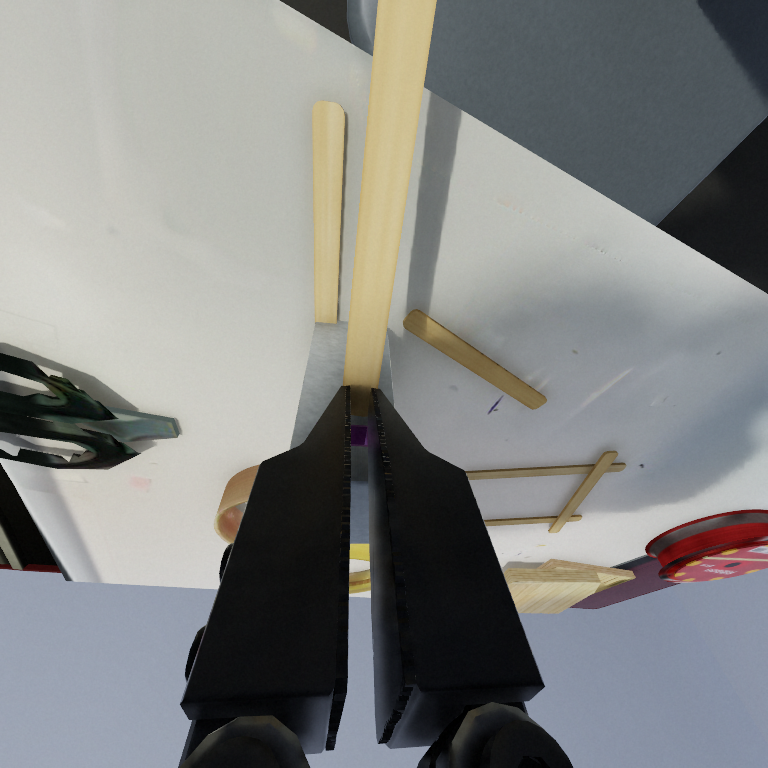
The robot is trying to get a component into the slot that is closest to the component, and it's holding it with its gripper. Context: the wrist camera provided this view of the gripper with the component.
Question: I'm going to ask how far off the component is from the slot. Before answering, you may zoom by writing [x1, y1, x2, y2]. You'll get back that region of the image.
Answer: [280, 330, 460, 510]
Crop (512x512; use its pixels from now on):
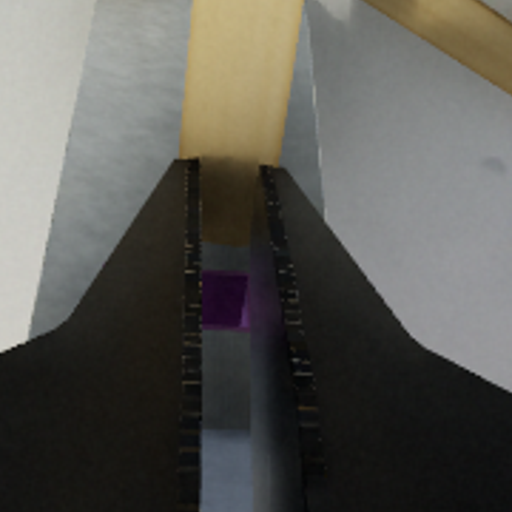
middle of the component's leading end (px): (219, 239)
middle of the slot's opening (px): (180, 297)
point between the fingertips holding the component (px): (224, 167)
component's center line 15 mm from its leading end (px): (237, 89)
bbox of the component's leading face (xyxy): [174, 227, 263, 250]
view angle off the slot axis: 38.6°
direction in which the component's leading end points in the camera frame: [-0.14, 0.87, 0.47]
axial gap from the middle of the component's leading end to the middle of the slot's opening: 9.2 mm
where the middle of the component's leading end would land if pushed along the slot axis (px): (211, 302)
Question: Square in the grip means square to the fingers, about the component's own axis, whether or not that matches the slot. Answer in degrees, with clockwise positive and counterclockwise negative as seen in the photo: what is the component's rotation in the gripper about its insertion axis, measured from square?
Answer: +7.4°
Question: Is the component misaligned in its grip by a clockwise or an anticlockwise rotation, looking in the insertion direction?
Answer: Clockwise
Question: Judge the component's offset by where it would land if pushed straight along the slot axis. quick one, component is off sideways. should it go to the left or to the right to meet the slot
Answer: to the left
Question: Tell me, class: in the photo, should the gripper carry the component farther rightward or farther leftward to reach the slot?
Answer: It should carry it farther leftward.
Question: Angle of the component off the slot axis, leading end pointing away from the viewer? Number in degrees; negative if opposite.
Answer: -13.7
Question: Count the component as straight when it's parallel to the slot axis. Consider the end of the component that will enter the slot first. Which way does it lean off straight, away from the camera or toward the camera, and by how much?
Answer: Toward the camera, 13.7°
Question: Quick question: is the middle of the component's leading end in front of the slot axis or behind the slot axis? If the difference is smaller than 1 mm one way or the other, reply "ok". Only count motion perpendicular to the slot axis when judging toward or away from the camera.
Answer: ok
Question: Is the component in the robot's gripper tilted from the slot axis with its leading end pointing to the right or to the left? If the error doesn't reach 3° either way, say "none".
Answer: none
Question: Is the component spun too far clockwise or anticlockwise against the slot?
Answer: clockwise
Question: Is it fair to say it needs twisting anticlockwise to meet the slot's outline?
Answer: Yes
